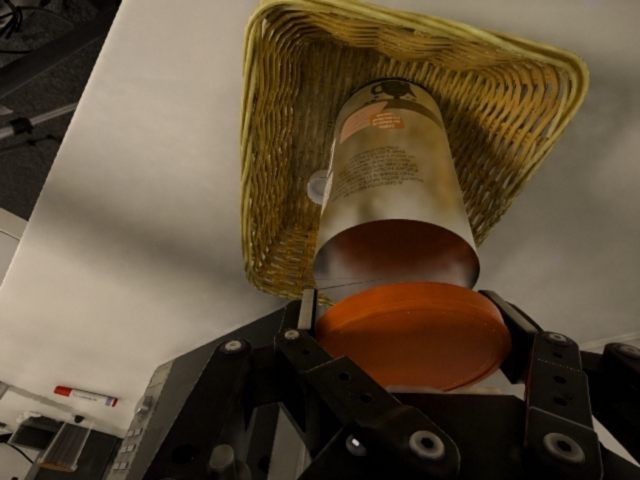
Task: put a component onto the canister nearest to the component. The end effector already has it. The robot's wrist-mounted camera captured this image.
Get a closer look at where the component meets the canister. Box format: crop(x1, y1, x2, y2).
crop(220, 160, 520, 460)
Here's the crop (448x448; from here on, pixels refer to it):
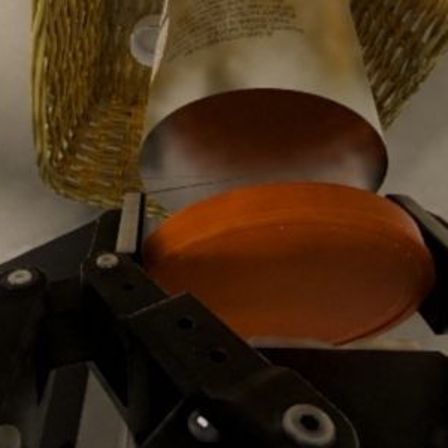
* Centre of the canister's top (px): [257, 175]
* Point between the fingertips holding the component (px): [256, 209]
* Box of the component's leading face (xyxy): [135, 181, 420, 329]
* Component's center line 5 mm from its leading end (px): [277, 286]
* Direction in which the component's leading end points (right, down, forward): [0.00, -0.69, 0.72]
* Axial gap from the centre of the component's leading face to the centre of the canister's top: 26.3 mm
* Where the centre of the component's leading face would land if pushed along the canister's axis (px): [269, 190]
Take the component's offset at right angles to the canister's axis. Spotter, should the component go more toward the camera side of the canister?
Yes
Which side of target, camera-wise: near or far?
Far.
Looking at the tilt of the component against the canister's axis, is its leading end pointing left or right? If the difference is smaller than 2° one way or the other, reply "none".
Left
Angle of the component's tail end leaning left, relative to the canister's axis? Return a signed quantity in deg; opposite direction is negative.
-7
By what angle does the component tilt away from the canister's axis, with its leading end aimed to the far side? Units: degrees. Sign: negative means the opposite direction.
3
